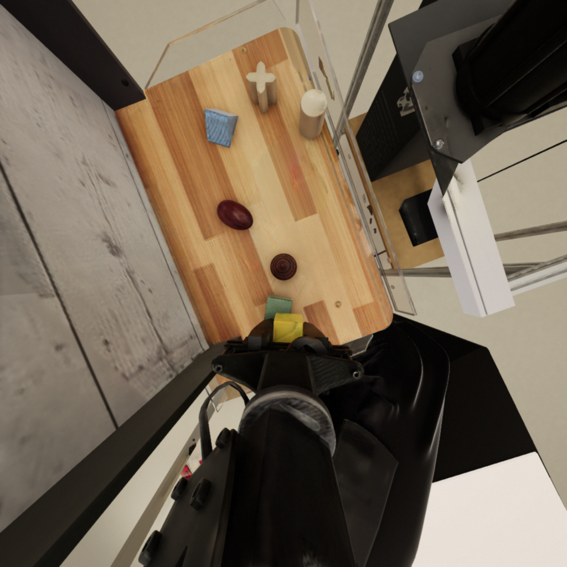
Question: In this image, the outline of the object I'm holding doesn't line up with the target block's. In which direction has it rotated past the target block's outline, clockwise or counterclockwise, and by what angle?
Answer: Counterclockwise, 7°.

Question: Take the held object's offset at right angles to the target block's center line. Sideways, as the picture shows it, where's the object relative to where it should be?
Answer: Too far right
